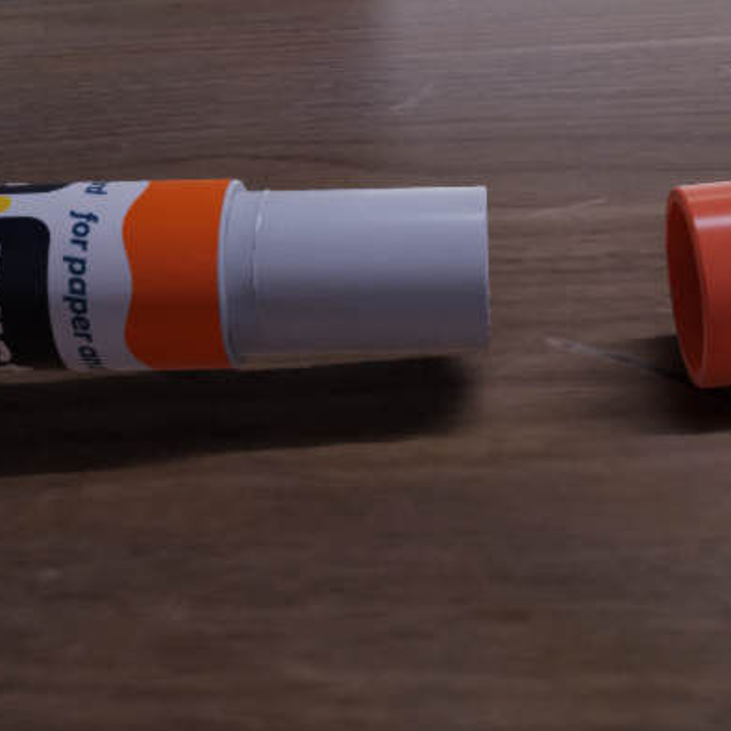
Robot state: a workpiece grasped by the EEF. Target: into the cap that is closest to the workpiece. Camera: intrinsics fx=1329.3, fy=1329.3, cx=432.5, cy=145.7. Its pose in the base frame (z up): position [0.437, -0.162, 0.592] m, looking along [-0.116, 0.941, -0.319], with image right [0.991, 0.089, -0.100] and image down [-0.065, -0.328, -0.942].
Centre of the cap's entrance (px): [684, 287]
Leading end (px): [488, 268]
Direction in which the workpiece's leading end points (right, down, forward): [1.00, -0.02, -0.04]
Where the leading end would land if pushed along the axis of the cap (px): [677, 248]
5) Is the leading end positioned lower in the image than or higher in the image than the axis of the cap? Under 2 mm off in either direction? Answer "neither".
Higher
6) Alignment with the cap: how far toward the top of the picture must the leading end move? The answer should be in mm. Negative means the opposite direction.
-4.9
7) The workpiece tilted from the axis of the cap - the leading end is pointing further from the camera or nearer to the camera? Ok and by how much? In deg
Nearer, 1.4°
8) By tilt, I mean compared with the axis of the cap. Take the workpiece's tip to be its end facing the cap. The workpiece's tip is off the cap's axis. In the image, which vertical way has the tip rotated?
Down
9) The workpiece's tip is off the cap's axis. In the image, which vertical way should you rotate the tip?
Up
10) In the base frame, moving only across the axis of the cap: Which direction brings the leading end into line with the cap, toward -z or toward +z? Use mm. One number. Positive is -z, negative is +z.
3.8
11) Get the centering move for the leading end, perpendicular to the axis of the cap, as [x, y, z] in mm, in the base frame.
[0.4, -3.4, -3.8]
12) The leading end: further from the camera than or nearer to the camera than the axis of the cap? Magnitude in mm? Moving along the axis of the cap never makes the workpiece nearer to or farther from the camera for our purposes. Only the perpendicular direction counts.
Further, 1.6 mm
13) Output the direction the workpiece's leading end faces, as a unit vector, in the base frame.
[1.00, 0.06, -0.06]
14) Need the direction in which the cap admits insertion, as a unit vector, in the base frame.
[0.99, 0.12, 0.00]
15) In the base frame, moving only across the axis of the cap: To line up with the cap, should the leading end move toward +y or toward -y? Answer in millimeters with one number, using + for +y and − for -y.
-3.4
